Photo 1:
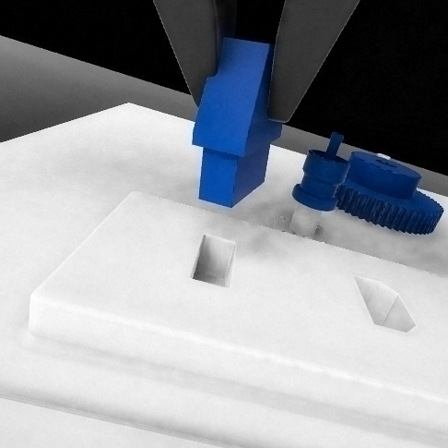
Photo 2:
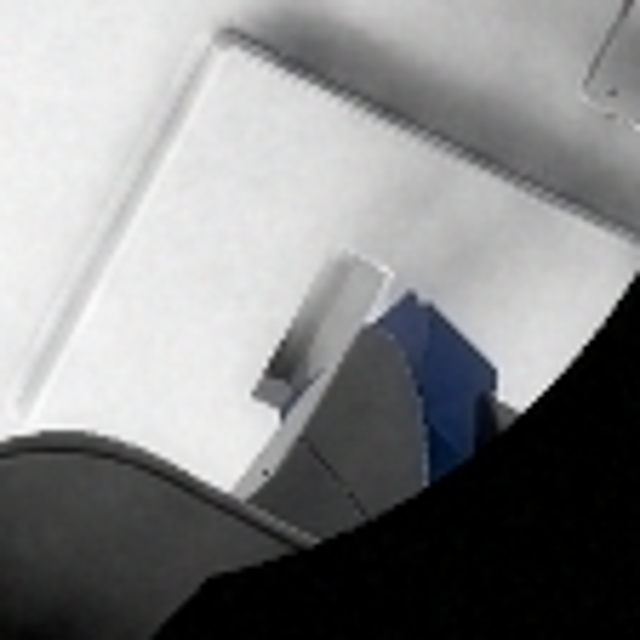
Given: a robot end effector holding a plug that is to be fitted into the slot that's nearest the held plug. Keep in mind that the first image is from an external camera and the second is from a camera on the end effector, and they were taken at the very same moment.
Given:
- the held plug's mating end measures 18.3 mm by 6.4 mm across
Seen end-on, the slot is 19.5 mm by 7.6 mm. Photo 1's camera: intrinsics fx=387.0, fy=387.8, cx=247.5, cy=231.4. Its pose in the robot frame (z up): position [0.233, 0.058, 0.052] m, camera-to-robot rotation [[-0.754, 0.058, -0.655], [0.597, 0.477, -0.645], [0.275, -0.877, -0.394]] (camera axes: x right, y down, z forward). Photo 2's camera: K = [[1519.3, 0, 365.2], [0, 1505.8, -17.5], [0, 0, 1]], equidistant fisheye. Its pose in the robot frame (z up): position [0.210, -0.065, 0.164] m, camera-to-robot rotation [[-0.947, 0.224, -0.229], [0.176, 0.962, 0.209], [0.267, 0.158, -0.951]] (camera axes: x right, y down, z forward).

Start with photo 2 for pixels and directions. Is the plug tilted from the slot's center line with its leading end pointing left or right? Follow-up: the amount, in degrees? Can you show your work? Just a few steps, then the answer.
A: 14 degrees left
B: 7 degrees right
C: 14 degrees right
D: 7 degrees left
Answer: Leading end at [365, 370]
10 mm back along its center line: [380, 408]
If it were straight, that would be at [394, 411]
The difference has a component of 13.6 px left
At about 10.32 px/mm, that's 13.6 / 10.32 = 1.3 mm
Its tail end leans asin(1.3 / 10) = 7° that way, so its leading end points right
Answer: B
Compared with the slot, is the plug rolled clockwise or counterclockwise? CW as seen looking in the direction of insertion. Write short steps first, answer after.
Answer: Across its leading end, its midline runs from [299, 429] to [433, 309]
Matched to the slot, that would run from [321, 443] to [410, 294]
So it's rolled about 18° clockwise
Answer: clockwise
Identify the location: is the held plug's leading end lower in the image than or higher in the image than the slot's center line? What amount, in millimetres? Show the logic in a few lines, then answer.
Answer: Leading end at [365, 370], slot at [321, 335]
Gap along the axis ≈ 14.5 mm
Pushed straight in, it lands at [330, 318]
Its miss has a component of 16.1 px up in the image
Scale that way ≈ 8.36 px/mm
Offset = 16.1 / 8.36 = 1.9 mm
Answer: 1.9 mm higher
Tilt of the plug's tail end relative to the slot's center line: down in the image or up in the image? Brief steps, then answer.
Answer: Leading end at [365, 370]
10 mm back along its center line: [380, 408]
If it were straight, that would be at [394, 411]
The difference has a component of 4.1 px up in the image
At about 9.4 px/mm, that's 4.1 / 9.4 = 0.4 mm
Its tail end leans asin(0.4 / 10) = 2° that way, so its leading end points down in the image
Answer: up
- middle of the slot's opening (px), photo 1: [215, 257]
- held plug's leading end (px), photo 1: [234, 189]
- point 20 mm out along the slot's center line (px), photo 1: [242, 165]
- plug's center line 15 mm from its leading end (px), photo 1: [244, 110]
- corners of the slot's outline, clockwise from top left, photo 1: [204, 233], [236, 242], [230, 287], [189, 277]
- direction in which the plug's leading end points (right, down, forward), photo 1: [-0.14, 0.89, 0.43]
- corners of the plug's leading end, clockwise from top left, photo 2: [277, 408], [411, 288], [454, 330], [320, 448]
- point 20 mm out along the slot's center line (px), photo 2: [371, 411]
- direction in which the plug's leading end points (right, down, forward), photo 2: [-0.14, -0.12, 0.98]
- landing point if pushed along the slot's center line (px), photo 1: [216, 252]
